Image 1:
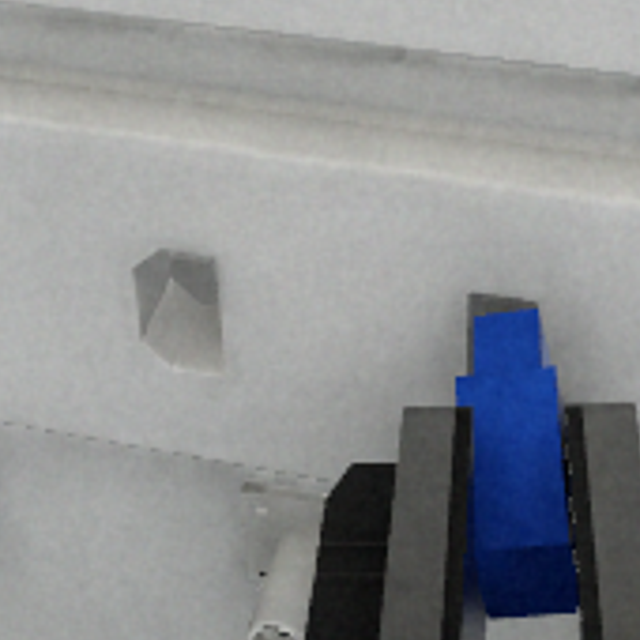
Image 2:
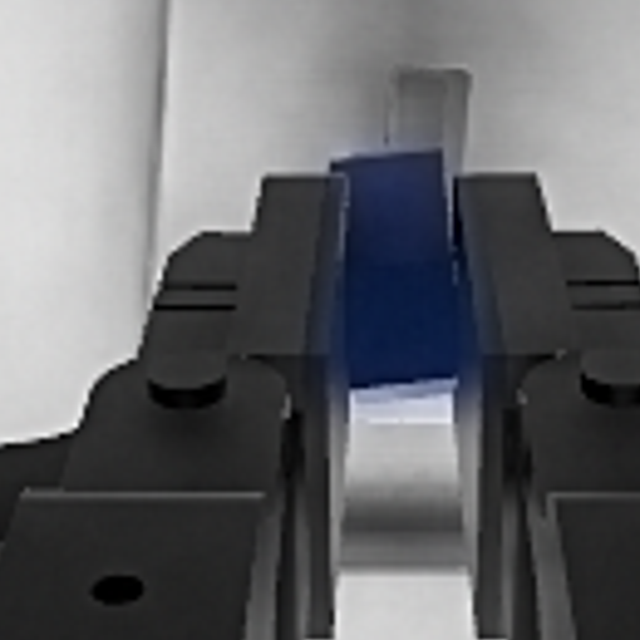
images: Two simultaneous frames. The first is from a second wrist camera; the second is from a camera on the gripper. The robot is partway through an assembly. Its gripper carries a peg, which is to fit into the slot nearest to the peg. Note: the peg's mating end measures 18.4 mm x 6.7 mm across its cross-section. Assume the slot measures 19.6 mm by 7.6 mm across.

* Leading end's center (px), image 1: [521, 376]
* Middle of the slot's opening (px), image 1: [501, 363]
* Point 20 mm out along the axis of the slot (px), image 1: [469, 505]
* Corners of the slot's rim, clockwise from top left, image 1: [467, 291], [537, 302], [533, 431], [466, 420]
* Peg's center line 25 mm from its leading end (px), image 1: [527, 576]
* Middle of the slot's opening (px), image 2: [424, 170]
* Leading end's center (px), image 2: [399, 248]
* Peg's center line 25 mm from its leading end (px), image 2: [400, 322]
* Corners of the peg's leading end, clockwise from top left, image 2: [350, 153], [424, 145], [447, 341], [375, 350]
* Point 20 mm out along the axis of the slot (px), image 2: [469, 217]
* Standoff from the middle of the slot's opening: 0.72 cm
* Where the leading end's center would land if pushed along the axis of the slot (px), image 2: [386, 230]
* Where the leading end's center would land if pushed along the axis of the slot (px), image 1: [531, 328]
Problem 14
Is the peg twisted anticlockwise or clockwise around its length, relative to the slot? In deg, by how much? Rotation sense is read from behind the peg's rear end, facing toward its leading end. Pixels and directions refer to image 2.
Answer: Anticlockwise, 11.0°
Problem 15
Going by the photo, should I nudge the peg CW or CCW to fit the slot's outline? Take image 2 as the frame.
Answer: Nudge it 11.0° CW.
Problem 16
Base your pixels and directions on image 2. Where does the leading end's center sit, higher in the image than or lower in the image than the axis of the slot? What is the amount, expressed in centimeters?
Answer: Lower, 0.57 cm
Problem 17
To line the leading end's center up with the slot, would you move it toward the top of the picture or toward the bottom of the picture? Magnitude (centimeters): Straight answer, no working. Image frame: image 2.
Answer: Up, 0.57 cm
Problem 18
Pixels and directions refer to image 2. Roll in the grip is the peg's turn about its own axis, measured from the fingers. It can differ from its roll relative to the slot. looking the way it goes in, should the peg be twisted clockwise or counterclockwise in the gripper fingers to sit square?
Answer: clockwise
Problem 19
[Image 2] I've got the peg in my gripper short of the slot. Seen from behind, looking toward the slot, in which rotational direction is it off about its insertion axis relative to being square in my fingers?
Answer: Counter-clockwise
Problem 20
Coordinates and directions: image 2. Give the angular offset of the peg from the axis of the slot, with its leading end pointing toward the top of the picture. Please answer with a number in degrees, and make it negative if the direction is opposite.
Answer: -0.8
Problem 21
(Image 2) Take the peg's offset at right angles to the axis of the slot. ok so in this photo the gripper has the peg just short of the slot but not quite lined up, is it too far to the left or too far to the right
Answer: too far to the left
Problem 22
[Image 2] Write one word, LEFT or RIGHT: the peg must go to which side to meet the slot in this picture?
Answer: RIGHT
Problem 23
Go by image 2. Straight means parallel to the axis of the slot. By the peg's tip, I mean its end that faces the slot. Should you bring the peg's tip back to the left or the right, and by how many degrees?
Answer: The left, 10.0°
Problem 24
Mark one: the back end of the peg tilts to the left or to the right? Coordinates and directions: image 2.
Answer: left
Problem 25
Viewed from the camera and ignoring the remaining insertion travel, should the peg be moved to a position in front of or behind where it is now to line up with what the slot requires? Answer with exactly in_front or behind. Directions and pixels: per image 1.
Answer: behind
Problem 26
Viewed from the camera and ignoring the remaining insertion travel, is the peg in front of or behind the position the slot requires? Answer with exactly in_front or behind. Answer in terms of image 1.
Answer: in_front
